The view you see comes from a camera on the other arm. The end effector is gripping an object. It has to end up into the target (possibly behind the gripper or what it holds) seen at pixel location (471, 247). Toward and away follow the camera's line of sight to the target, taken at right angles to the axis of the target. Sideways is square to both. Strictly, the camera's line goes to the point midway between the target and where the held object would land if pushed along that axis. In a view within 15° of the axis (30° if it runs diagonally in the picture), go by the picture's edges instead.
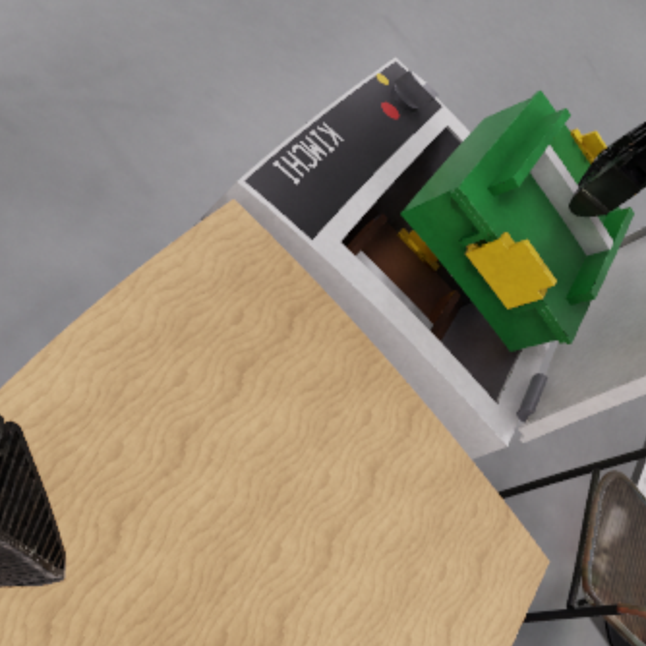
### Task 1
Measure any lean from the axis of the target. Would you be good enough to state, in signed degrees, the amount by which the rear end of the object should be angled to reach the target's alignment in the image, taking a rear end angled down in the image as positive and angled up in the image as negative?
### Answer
-7°

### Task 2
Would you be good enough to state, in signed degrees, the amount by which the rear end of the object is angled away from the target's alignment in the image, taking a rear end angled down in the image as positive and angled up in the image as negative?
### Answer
+7°

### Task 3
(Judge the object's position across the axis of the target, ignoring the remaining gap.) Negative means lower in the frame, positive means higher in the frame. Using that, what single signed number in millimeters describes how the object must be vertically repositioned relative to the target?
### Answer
-5.7 mm

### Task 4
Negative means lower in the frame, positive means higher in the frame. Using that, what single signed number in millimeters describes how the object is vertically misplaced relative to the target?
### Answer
+5.7 mm

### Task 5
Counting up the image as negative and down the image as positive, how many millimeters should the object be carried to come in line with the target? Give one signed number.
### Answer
+5.7 mm

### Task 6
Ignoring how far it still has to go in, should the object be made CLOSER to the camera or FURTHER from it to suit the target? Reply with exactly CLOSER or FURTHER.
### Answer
CLOSER
